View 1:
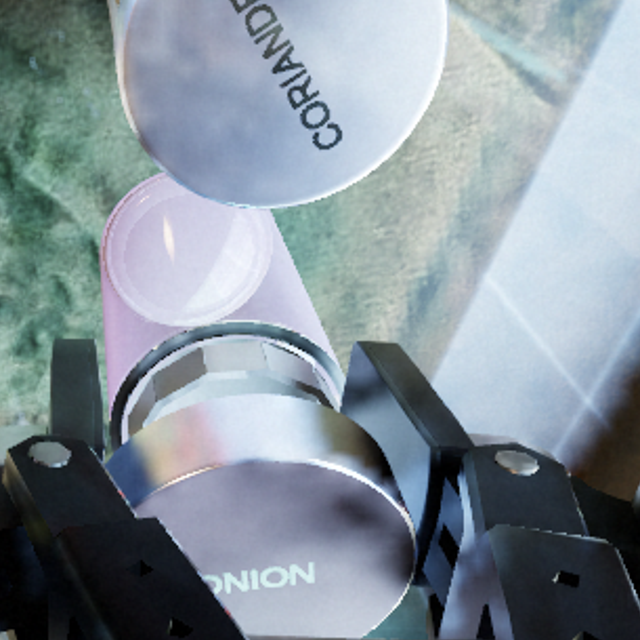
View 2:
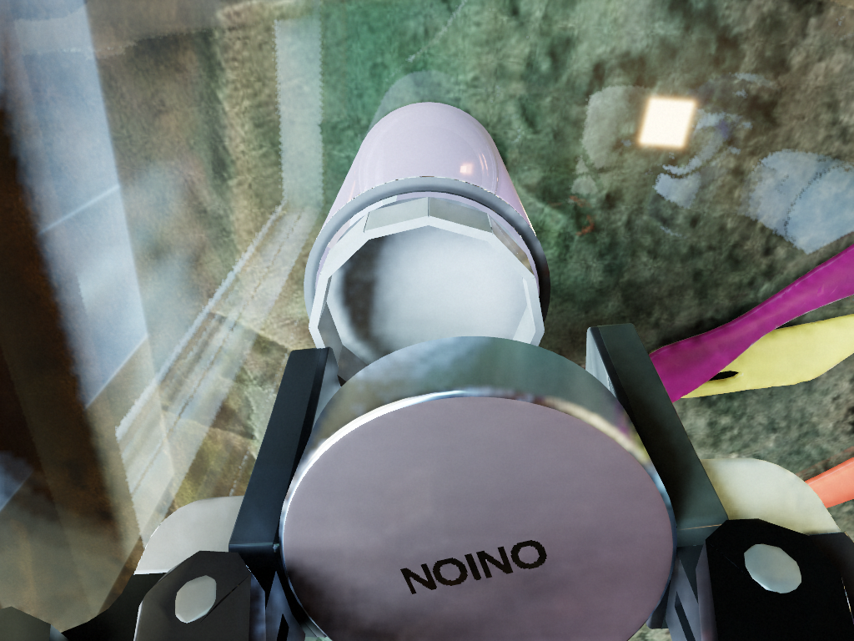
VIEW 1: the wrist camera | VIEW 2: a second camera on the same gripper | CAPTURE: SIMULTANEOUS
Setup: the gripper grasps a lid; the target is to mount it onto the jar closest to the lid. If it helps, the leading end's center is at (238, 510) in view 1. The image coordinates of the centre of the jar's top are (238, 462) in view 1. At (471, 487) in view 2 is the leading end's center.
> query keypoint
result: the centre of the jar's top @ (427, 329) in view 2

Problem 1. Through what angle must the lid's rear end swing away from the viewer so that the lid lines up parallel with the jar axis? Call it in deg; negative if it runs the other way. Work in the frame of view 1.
-6

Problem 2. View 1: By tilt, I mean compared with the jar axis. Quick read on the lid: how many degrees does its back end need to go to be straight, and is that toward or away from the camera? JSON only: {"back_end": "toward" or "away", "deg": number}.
{"back_end": "toward", "deg": 6}

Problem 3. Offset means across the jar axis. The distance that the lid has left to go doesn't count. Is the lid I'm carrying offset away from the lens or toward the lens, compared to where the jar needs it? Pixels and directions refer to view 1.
It's offset toward the lens.

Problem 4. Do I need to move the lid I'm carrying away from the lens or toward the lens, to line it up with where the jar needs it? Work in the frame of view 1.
I need to move it away from the lens.
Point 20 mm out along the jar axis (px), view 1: (256, 539)
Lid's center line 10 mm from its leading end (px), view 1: (250, 563)
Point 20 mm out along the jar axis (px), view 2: (426, 407)
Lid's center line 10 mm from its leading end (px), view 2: (473, 546)
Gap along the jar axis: 25 mm
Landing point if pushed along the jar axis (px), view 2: (461, 375)
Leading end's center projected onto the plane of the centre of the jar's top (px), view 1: (216, 414)

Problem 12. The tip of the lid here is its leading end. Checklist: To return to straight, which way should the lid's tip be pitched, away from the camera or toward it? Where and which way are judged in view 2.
The tip should be pitched 6° toward the camera.

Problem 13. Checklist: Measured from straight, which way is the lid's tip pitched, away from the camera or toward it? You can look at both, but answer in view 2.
The tip is pitched 6° away from the camera.
